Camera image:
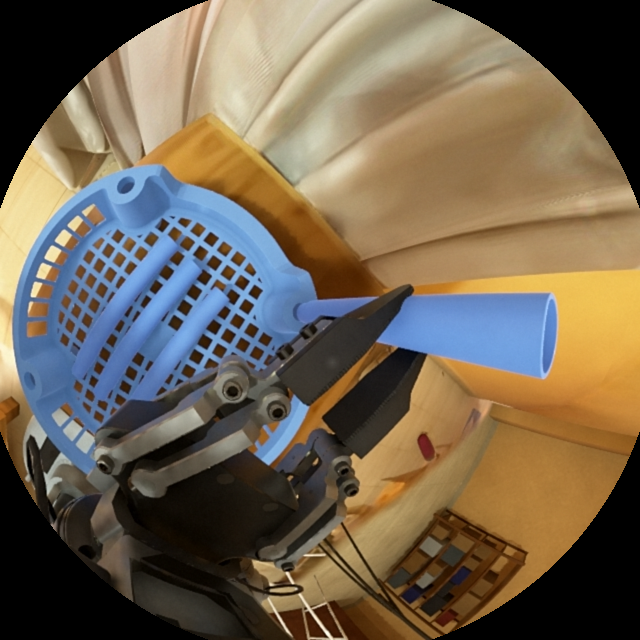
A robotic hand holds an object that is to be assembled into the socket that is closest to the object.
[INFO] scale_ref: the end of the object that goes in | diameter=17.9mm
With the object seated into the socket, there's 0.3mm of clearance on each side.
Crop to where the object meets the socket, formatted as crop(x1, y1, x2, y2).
crop(270, 280, 370, 380)
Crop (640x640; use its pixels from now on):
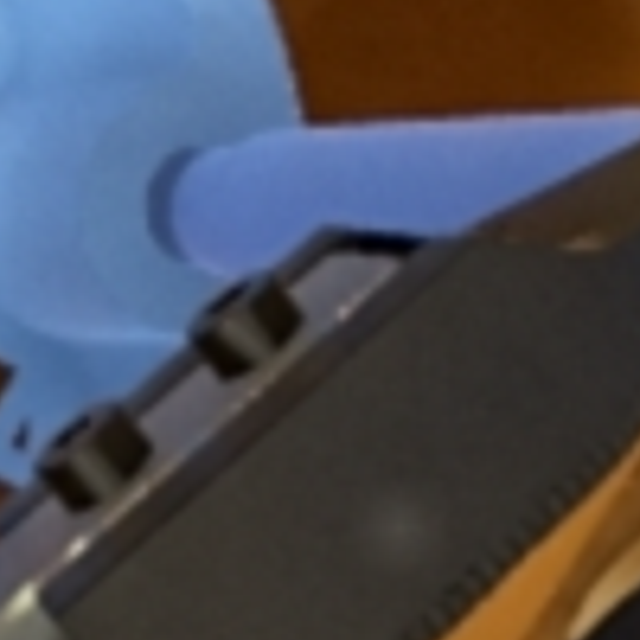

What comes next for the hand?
Tilt the object's rear end 5.5° farther from the camera, pivoting on its leading end. Move the object 1.7 mm farther from the camera. Then push it straight in.

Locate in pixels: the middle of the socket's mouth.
(204, 206)

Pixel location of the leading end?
(230, 210)

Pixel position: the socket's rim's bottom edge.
(200, 269)

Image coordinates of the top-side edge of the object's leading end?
(234, 146)

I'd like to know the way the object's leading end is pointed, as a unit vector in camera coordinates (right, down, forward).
[-0.37, -0.06, 0.93]

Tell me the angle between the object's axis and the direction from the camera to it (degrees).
18.6°

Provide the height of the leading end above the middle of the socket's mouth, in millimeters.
13.4 mm

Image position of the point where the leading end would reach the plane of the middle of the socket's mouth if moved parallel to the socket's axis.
(193, 208)
